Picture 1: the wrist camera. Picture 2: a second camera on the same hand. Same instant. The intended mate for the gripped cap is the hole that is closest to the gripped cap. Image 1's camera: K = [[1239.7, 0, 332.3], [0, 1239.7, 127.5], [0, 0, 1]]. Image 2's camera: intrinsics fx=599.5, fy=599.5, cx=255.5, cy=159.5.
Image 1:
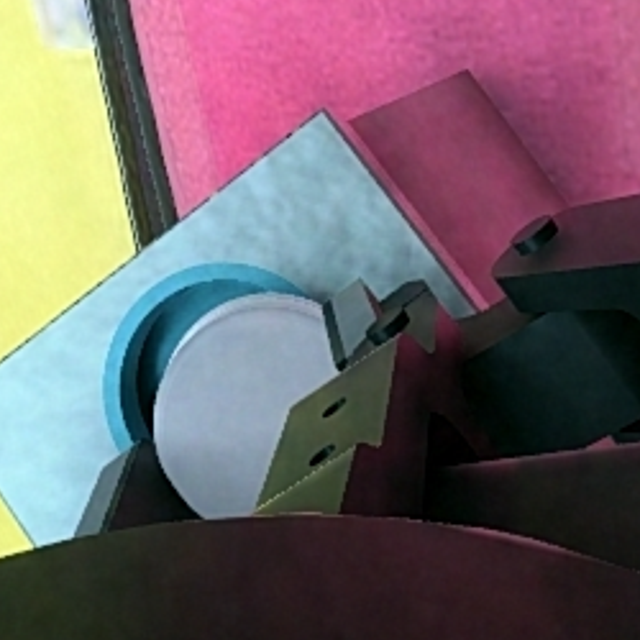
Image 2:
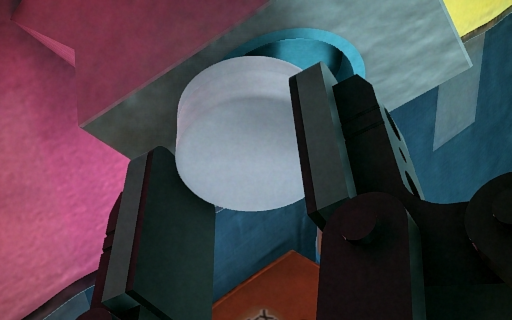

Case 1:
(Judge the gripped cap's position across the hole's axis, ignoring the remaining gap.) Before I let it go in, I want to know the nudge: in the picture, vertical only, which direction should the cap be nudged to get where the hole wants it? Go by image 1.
Up

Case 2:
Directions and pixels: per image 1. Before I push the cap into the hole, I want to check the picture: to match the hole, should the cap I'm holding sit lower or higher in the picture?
higher

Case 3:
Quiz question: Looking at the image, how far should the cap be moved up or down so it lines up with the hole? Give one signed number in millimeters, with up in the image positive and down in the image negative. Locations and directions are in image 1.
+0.9 mm

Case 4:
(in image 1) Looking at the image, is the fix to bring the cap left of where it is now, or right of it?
The fix is to bring it left.

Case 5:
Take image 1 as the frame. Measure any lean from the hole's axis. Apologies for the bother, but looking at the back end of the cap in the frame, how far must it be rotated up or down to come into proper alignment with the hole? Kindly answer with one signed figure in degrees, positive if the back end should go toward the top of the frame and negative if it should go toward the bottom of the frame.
+5°

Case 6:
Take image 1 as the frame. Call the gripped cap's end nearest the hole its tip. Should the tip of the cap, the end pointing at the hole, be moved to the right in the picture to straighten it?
Yes

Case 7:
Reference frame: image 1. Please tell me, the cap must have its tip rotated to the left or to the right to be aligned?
To the right.
